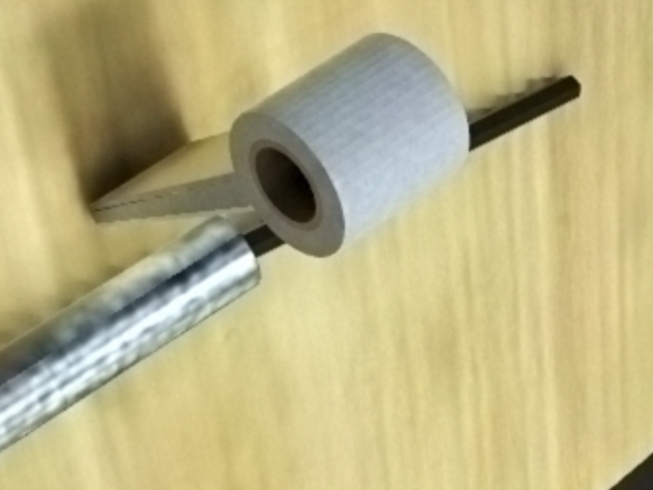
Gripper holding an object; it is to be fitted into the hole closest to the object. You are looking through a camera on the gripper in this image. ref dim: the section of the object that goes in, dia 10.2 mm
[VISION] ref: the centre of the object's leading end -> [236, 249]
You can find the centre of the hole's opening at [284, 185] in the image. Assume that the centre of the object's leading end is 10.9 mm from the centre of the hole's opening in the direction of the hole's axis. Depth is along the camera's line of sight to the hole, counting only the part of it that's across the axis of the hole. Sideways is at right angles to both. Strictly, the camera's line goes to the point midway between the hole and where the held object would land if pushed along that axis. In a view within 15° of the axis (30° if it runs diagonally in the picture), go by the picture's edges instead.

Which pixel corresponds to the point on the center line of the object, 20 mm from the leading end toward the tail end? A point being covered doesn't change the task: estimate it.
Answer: [104, 333]
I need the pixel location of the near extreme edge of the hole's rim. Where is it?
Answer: [303, 173]
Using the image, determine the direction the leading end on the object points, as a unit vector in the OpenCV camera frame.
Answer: [0.83, -0.47, 0.29]
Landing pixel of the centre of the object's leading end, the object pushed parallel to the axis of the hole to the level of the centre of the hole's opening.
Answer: [300, 206]
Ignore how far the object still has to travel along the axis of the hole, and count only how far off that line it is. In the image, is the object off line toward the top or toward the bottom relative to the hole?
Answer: Toward the bottom
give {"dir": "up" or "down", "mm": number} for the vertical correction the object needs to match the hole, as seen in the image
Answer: {"dir": "up", "mm": 3}
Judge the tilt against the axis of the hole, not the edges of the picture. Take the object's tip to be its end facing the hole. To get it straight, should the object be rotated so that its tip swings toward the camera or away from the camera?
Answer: Away from the camera
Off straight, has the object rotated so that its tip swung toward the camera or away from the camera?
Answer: Toward the camera
